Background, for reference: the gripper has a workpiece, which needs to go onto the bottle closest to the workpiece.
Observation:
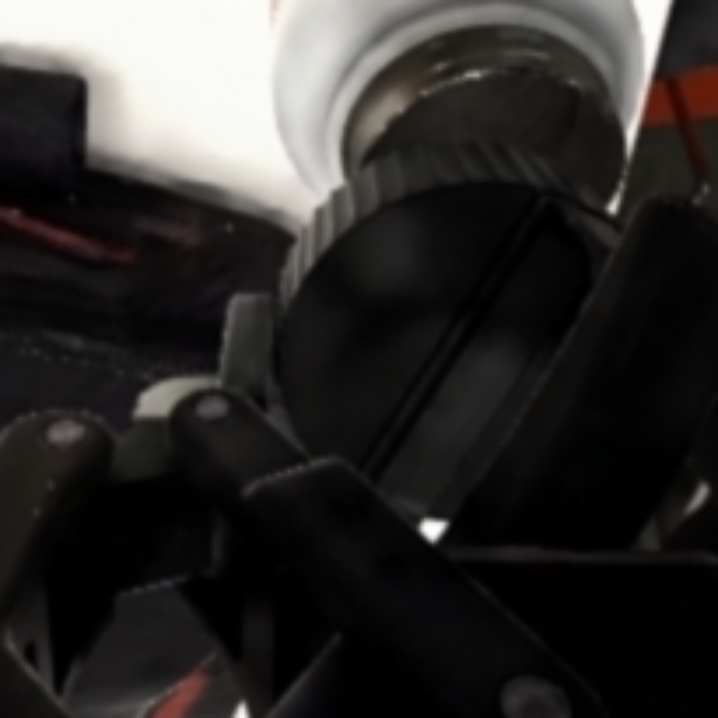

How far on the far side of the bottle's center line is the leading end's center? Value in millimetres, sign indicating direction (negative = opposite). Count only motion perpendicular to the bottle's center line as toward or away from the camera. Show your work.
Leading end at (452,301), bottle at (490,184)
Gap along the axis ≈ 22.6 mm
Pushed straight on, it lands at (433,226)
Its miss has a component of 24.6 px away from the camera
Scale that way ≈ 3.49 px/mm
Offset = 24.6 / 3.49 = 7.0 mm
Answer: 7.0

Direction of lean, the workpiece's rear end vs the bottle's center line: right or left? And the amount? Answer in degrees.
right, 3 degrees

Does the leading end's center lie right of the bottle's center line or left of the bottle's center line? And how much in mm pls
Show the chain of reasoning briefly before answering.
Leading end at (452,301), bottle at (490,184)
Gap along the axis ≈ 22.6 mm
Pushed straight on, it lands at (433,226)
Its miss has a component of 66.4 px left
Scale that way ≈ 4.72 px/mm
Offset = 66.4 / 4.72 = 14.1 mm
Answer: left, 14.1 mm

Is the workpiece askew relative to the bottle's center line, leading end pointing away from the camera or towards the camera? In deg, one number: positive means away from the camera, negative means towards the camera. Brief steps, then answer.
If it were straight, the workpiece would be seen about 48° from end-on
It's seen about 31° from end-on
Its rear end leans 48 - 31 = 17° towards the camera, so its leading end points away from the camera
Answer: 17

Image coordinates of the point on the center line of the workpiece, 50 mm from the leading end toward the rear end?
(512,471)

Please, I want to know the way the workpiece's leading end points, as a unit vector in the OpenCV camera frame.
[0.00, -0.34, 0.94]

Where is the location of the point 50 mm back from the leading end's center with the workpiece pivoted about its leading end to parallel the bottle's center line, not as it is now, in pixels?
(513,541)

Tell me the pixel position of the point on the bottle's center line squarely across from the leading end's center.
(516,258)
